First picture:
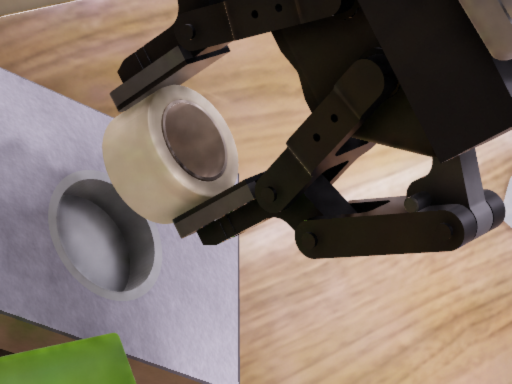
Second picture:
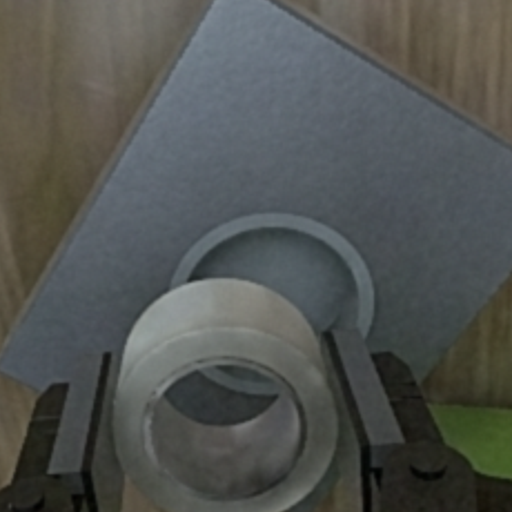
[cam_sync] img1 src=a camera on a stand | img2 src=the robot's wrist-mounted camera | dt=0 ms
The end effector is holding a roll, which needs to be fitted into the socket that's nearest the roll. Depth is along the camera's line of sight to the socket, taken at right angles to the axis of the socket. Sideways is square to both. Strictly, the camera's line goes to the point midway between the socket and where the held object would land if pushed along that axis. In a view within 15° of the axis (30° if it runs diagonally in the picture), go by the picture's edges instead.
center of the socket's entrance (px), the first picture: (106, 234)
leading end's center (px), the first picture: (147, 169)
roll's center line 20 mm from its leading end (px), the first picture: (189, 143)
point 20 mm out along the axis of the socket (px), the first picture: (143, 211)
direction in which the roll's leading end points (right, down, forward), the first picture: [-0.71, 0.40, 0.58]
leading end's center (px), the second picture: (221, 368)
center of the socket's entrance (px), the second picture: (270, 308)
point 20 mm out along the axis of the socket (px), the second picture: (277, 354)
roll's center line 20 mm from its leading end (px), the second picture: (224, 422)
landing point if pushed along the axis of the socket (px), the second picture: (219, 302)
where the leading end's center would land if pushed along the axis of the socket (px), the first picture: (96, 202)

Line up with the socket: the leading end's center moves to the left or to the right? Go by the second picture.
right

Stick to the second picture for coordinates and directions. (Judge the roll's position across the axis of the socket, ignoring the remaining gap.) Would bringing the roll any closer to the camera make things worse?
Yes

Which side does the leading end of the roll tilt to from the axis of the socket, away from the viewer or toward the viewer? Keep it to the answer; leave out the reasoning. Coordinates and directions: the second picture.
away

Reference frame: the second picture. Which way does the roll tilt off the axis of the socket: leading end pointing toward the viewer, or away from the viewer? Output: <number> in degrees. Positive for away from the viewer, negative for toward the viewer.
4

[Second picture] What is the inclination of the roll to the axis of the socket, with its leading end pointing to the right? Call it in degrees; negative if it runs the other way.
-1
